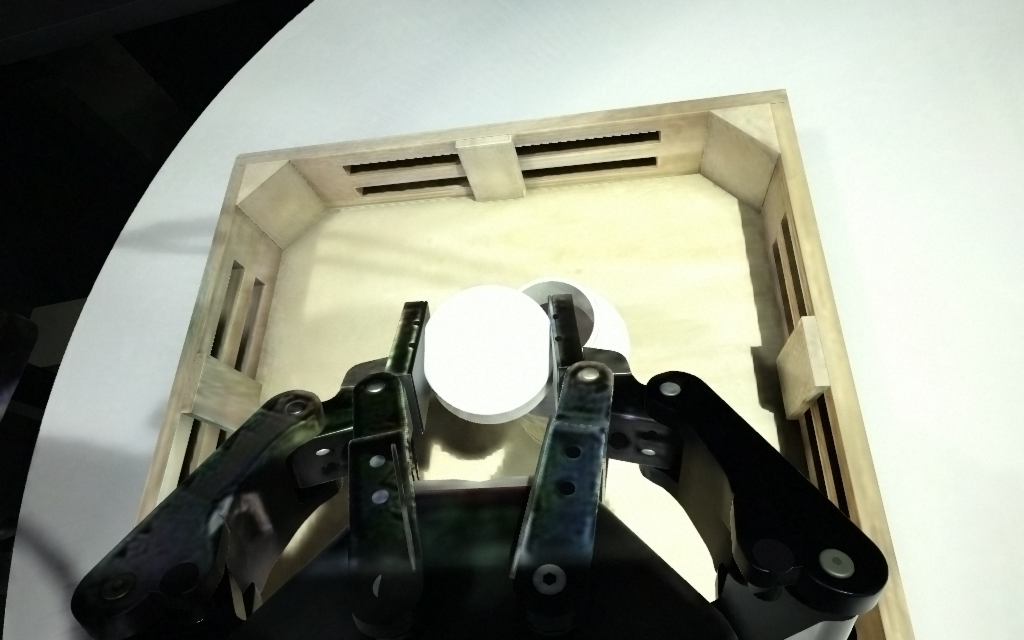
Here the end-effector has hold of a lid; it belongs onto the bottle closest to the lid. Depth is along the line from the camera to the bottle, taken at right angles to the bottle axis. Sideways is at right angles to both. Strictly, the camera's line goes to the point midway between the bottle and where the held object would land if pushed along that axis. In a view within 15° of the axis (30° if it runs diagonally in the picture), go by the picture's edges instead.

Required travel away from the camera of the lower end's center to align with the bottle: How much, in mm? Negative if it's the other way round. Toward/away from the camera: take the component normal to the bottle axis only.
15

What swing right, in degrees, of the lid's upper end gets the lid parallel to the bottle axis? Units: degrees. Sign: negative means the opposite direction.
-6.4

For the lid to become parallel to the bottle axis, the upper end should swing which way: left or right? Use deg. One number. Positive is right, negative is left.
-6.4

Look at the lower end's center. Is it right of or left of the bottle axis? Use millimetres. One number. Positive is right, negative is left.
-22

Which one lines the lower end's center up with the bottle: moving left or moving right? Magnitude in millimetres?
right, 22 mm

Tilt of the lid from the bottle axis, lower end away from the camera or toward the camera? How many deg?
away, 6.1 deg

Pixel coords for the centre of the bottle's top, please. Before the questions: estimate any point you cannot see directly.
(549, 319)

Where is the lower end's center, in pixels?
(491, 358)

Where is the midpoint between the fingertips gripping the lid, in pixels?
(490, 322)

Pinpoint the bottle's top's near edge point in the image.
(569, 362)

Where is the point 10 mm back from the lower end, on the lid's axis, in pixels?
(488, 348)

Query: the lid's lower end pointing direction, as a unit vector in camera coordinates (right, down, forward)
[0.05, 0.37, 0.93]

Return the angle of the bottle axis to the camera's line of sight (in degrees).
25.8 deg

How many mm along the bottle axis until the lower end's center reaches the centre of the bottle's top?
22 mm

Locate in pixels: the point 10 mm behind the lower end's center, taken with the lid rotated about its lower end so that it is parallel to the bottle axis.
(483, 346)

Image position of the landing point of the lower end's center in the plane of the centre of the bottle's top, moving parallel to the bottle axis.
(505, 382)

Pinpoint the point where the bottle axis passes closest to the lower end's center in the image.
(539, 290)
